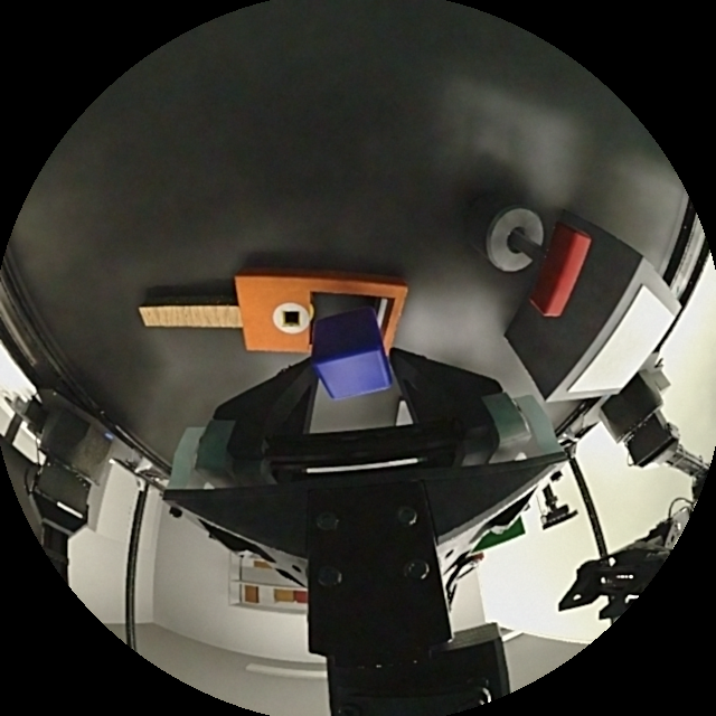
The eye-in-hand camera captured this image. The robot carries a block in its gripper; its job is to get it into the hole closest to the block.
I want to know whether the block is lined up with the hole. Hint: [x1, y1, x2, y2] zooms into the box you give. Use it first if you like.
[280, 270, 430, 420]
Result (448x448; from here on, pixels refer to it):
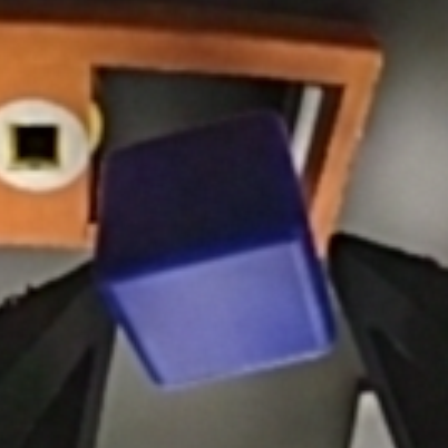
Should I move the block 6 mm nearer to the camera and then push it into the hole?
Not yet. Twist the block 22.4° clockwise, as seen from its tail end. Then make that move, and push it straight in.
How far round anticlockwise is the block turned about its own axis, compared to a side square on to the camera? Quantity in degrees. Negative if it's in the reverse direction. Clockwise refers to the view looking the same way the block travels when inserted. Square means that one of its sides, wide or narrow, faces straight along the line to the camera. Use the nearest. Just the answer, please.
10.8
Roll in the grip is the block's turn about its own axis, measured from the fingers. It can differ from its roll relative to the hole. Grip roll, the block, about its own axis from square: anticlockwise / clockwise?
Anticlockwise
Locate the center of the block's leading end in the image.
(210, 189)
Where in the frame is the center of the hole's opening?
(208, 156)
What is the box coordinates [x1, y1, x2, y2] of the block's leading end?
[101, 101, 307, 265]
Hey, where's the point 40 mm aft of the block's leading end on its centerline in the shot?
(223, 318)
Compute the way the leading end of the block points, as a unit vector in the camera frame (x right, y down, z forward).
[-0.09, -0.69, 0.72]
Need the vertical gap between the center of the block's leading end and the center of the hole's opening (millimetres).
5 mm
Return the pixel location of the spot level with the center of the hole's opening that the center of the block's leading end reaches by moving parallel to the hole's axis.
(208, 175)
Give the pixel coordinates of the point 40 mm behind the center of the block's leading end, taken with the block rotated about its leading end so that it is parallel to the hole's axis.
(222, 320)
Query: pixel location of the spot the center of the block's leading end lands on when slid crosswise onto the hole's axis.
(209, 169)
